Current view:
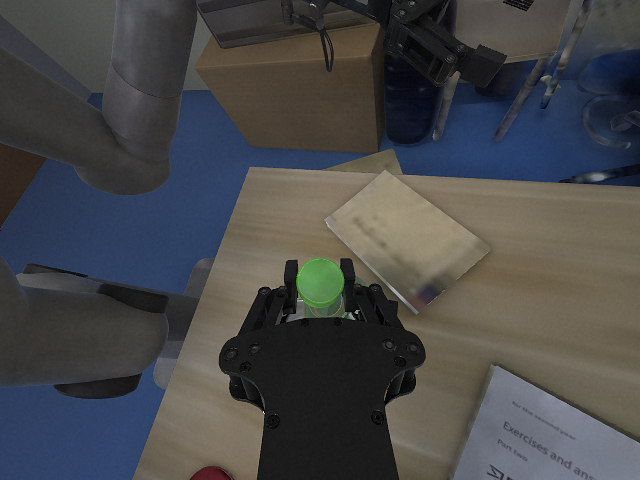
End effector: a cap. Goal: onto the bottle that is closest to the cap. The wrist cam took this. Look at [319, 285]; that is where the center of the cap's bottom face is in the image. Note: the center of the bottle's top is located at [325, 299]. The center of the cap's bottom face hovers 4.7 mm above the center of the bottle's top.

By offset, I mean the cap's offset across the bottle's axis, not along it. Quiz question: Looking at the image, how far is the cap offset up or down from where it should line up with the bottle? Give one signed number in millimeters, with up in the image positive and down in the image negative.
+9.2 mm
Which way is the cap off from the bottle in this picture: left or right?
left
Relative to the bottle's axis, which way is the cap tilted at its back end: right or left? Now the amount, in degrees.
right, 15°
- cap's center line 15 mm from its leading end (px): [319, 280]
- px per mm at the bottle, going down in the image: 1.5
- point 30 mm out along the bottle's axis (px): [313, 292]
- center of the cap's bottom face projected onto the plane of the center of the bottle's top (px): [321, 286]
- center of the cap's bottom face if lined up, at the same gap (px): [323, 298]
